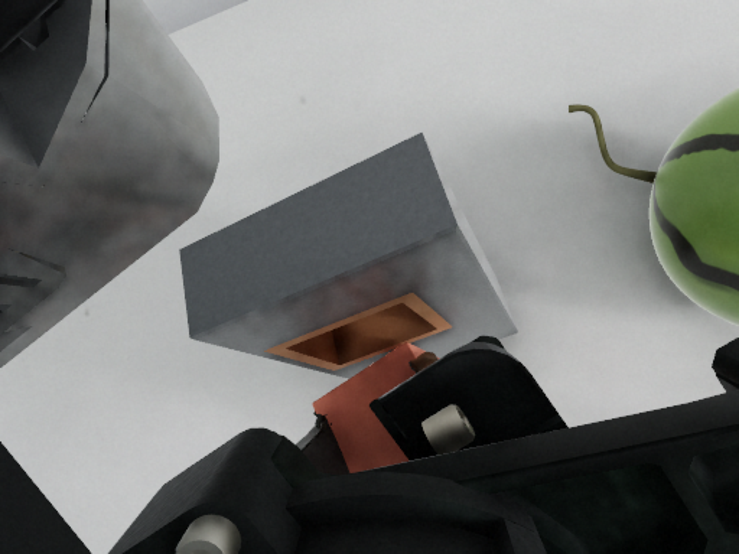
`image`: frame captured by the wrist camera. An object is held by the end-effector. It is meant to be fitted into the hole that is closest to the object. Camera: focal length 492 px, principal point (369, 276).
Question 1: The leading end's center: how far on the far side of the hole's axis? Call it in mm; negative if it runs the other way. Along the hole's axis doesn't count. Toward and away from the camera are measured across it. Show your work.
Leading end at (380, 378), hole at (366, 338)
Gap along the axis ≈ 9.9 mm
Pushed straight in, it lands at (372, 349)
Its miss has a component of 12.3 px further from the camera
Scale that way ≈ 0.86 px/mm
Offset = 12.3 / 0.86 = 14.3 mm
Answer: 14.3

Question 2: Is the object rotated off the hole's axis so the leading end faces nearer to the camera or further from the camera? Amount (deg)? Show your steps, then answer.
If it were straight, the object would be seen about 78° from end-on
It's seen about 74° from end-on
Its back end leans 78 - 74 = 4° nearer to the camera, so its leading end points further from the camera
Answer: Further, 4°

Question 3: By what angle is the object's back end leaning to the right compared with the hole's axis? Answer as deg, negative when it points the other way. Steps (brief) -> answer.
Leading end at (380, 378)
10 mm back along its center line: (394, 406)
If it were straight, that would be at (388, 409)
The difference has a component of 6.4 px to the right
At about 3.19 px/mm, that's 6.4 / 3.19 = 2.0 mm
Its back end leans asin(2.0 / 10) = 12° that way, so its leading end points to the left
Answer: 12

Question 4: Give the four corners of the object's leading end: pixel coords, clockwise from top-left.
(310, 403), (406, 340), (439, 357), (359, 408)

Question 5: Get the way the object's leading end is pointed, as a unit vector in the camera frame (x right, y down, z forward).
[-0.44, -0.78, 0.45]

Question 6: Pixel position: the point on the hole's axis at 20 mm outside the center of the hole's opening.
(384, 403)

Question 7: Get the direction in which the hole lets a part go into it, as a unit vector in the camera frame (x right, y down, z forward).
[-0.25, -0.88, 0.39]

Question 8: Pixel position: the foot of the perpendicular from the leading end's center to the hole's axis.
(375, 369)
